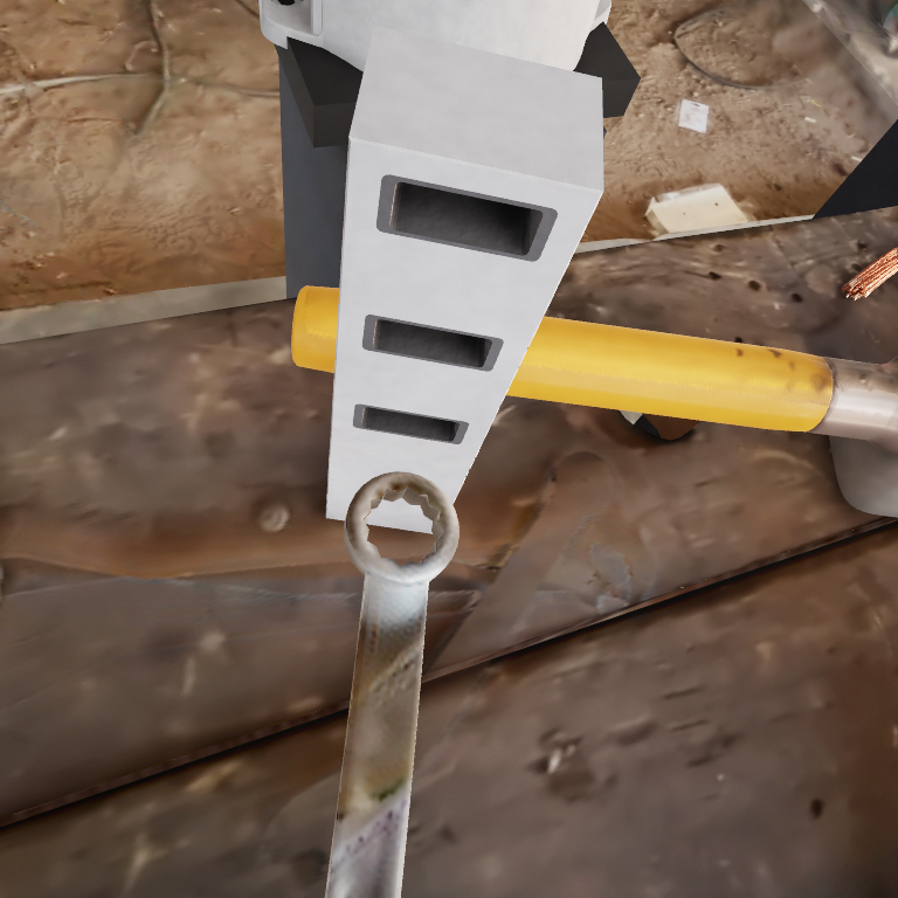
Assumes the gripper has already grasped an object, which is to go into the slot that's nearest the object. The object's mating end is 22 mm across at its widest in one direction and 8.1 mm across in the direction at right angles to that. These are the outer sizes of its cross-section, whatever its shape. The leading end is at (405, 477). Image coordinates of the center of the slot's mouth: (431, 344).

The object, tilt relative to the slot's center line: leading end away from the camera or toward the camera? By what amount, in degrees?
toward, 5.3°

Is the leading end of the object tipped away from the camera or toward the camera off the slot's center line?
toward

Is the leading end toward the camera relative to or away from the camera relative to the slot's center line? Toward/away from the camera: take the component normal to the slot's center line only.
away

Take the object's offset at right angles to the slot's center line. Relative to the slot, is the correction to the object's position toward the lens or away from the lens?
Toward the lens

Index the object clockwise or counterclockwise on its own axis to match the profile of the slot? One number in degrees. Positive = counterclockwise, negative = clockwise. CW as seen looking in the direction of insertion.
3.1
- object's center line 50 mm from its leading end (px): (371, 745)
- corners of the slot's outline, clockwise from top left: (376, 318), (493, 340), (482, 368), (372, 348)
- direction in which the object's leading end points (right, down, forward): [0.10, -0.92, 0.38]
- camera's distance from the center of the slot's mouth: 15.2 cm
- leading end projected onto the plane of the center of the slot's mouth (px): (421, 358)
